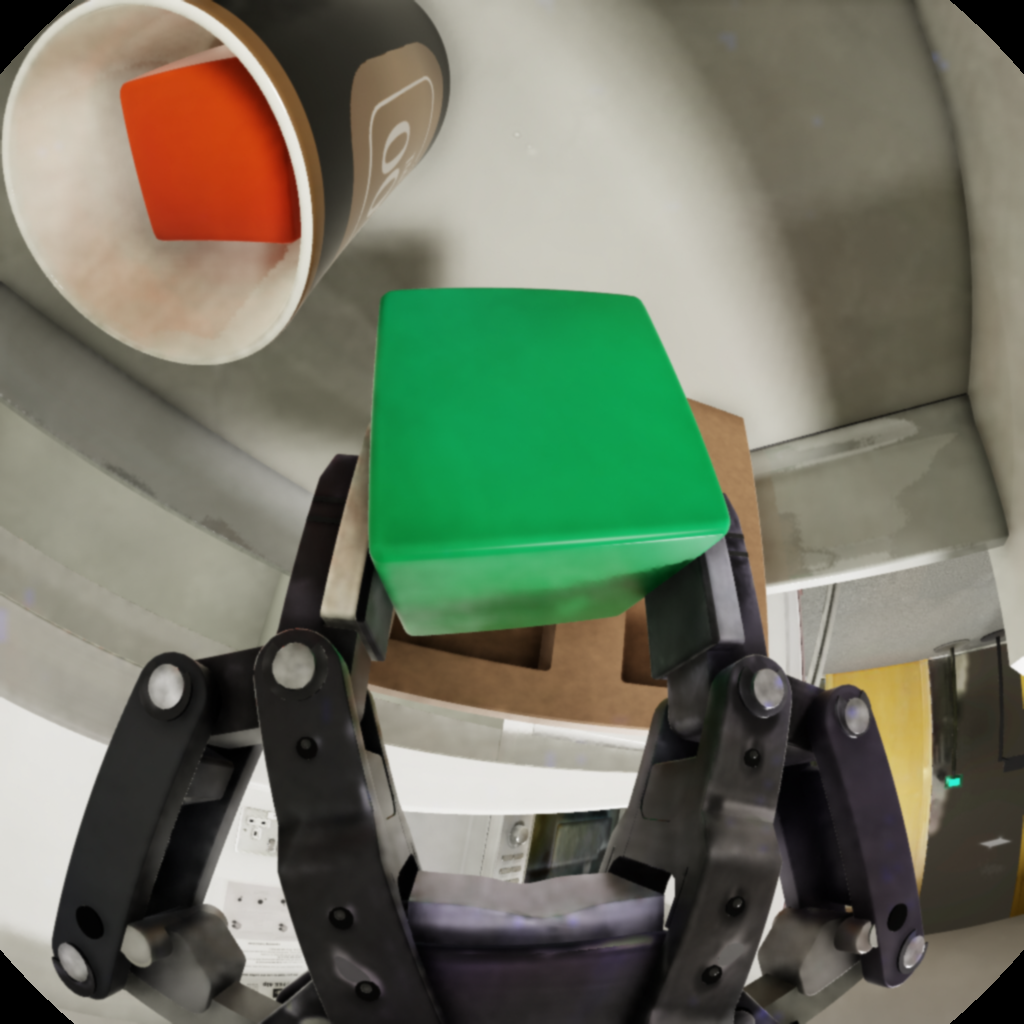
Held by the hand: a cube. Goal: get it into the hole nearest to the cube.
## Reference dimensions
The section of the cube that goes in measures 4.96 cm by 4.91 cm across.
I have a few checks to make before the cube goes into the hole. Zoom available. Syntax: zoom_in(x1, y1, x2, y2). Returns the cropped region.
zoom_in(260, 300, 730, 770)
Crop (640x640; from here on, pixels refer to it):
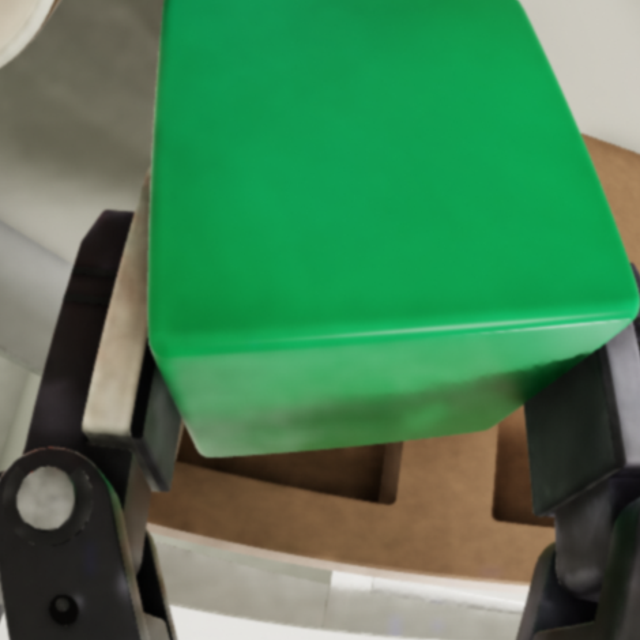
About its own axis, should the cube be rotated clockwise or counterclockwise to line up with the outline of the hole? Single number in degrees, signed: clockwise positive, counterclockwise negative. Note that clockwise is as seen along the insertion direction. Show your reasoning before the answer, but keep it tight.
Across its leading end, its midline runs from (190, 317) to (464, 299)
Matched to the hole, that would run from (195, 281) to (466, 335)
So it's rolled about 16° counterclockwise
Answer: 16
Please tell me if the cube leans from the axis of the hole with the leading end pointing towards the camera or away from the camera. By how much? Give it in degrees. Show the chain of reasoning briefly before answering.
If it were straight, the cube would be seen about 27° from end-on
It's seen about 25° from end-on
Its rear end leans 27 - 25 = 2° towards the camera, so its leading end points away from the camera
Answer: Away, 2 degrees
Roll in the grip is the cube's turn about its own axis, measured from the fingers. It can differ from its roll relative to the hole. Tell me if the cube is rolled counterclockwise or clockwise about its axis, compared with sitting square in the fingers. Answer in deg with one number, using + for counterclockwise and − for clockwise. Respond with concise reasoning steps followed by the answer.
Across its leading end, its midline runs from (190, 317) to (464, 299)
Square in the fingers, that would run from (192, 295) to (467, 321)
So it's rolled about 10° counterclockwise
Answer: 10
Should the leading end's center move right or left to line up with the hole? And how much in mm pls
Left, 0.6 mm
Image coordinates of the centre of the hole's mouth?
(302, 376)
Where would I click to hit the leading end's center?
(331, 308)
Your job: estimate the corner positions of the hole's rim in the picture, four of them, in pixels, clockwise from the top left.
(220, 256), (419, 302), (395, 506), (165, 458)
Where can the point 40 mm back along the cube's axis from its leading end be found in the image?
(367, 170)
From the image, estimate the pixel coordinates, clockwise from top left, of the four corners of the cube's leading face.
(189, 197), (438, 187), (491, 431), (197, 460)
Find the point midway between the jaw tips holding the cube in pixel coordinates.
(373, 217)
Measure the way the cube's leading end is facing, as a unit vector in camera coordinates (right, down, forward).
[-0.12, 0.44, 0.89]
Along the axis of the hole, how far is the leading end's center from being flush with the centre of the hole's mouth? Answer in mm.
36.1 mm
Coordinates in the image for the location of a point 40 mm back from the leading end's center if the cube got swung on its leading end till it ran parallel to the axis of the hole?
(388, 166)
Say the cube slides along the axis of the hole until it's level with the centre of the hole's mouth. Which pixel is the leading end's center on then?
(304, 377)
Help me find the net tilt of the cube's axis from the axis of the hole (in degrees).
4 degrees
